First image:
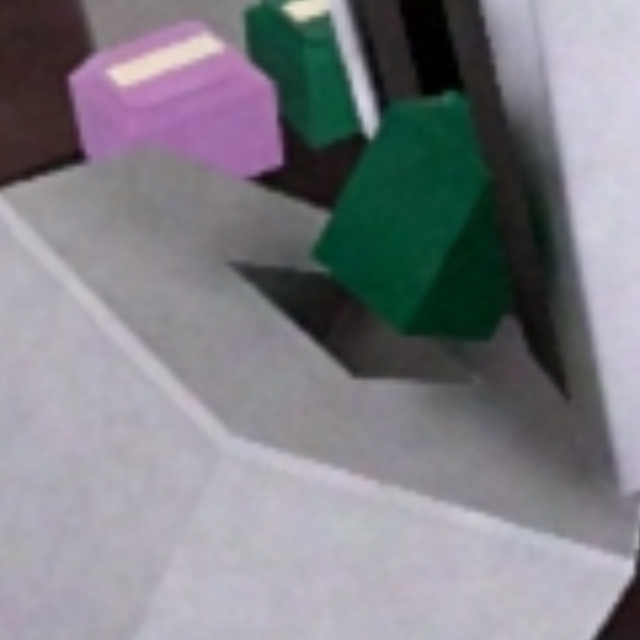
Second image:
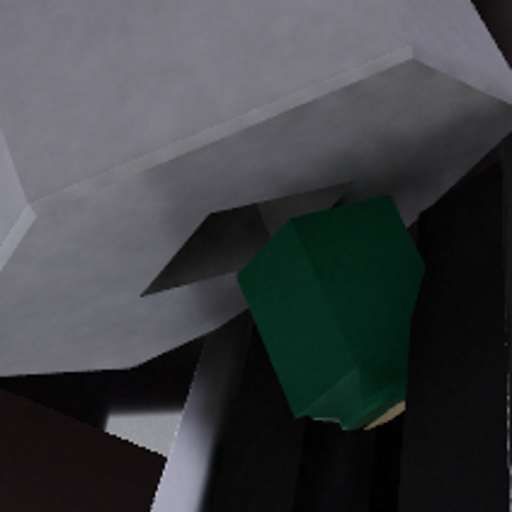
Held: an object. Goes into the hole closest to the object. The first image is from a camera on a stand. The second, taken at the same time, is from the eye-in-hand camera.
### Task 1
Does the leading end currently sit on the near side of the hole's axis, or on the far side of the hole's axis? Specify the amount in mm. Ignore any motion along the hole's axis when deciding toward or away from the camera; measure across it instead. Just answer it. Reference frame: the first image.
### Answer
Far side, 3.7 mm
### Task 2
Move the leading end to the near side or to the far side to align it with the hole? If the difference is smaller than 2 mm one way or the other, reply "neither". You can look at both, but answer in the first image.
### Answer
Near side
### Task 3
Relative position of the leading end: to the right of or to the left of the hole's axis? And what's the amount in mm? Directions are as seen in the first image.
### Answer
Right, 1.5 mm
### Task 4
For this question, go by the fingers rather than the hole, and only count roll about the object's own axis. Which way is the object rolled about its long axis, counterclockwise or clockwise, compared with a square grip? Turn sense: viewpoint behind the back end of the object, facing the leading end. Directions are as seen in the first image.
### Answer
Counterclockwise
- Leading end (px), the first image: [400, 298]
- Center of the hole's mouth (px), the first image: [357, 323]
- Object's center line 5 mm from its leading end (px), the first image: [443, 220]
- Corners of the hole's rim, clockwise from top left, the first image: [223, 260], [359, 277], [487, 384], [354, 379]
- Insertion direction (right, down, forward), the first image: [-0.50, 0.81, 0.29]
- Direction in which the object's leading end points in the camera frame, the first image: [-0.50, 0.81, 0.30]
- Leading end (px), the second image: [312, 235]
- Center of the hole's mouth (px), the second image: [248, 238]
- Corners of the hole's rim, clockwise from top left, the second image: [209, 213], [358, 179], [280, 259], [138, 297]
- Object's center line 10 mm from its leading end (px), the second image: [380, 383]
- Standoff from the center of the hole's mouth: 1.2 mm
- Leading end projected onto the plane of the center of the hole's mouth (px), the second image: [305, 218]
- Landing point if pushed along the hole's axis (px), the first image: [391, 317]
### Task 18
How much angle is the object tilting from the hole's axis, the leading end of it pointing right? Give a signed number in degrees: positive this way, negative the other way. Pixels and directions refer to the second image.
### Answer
+1
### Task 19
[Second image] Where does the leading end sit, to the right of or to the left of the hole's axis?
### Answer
Right
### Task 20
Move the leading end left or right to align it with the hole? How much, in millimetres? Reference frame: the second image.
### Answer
Left, 3.7 mm
